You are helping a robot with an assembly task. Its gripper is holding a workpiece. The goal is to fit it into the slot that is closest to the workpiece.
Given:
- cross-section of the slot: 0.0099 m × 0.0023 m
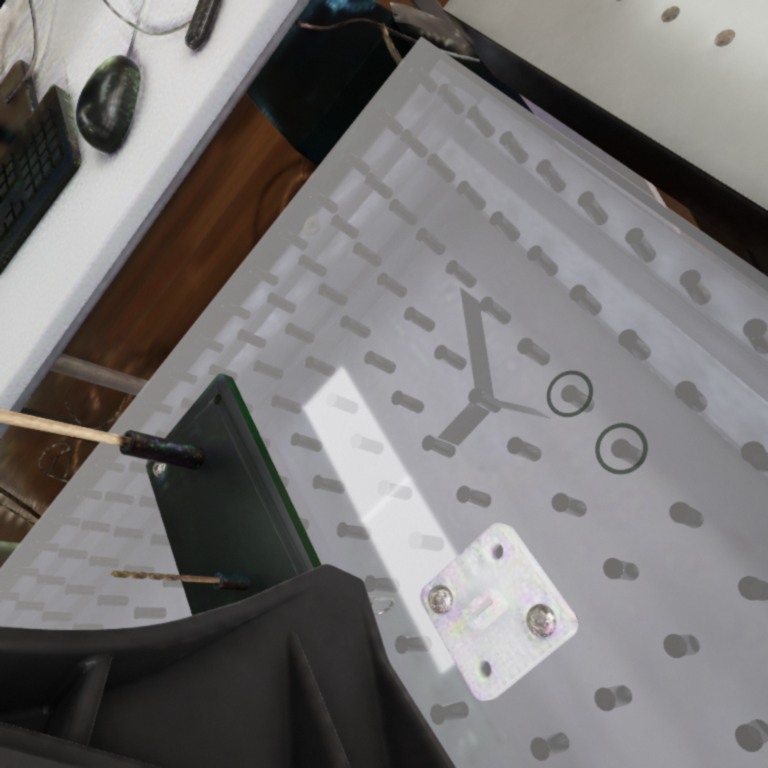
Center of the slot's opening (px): (479,608)
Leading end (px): (391,607)
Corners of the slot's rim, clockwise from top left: (466,615), (488,595), (493,602), (470,622)
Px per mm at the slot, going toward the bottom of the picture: 3.5
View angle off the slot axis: 30°
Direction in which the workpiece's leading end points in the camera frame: [0.68, 0.26, 0.68]
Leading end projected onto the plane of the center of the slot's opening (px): (463,609)
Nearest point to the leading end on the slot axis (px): (408,606)
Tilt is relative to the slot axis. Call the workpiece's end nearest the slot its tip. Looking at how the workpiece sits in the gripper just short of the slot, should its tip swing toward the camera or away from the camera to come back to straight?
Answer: Its tip should swing 6° away from the camera.
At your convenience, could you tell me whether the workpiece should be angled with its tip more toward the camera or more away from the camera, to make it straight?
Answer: Away
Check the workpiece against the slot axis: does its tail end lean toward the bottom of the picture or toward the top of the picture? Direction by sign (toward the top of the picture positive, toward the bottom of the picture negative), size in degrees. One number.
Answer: 0
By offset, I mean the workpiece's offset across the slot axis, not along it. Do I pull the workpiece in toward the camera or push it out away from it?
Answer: Pull it in toward the camera, 6 mm.
